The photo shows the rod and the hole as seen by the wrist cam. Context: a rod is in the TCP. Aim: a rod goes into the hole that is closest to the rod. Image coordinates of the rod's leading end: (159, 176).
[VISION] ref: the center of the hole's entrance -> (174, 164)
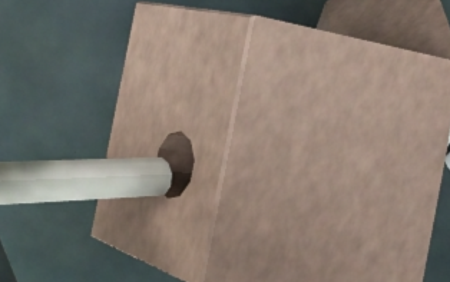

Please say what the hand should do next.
Swing the rod's tail end 7° up in the image and 7° away from the camera, pivoting on its leading end. Shift the rod 1.9 mm up in the image. Then push it straight in.
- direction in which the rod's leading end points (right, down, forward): [0.74, 0.06, 0.67]
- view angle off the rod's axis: 50°
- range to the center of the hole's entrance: 16.2 cm
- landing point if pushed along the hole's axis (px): (167, 177)
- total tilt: 10°
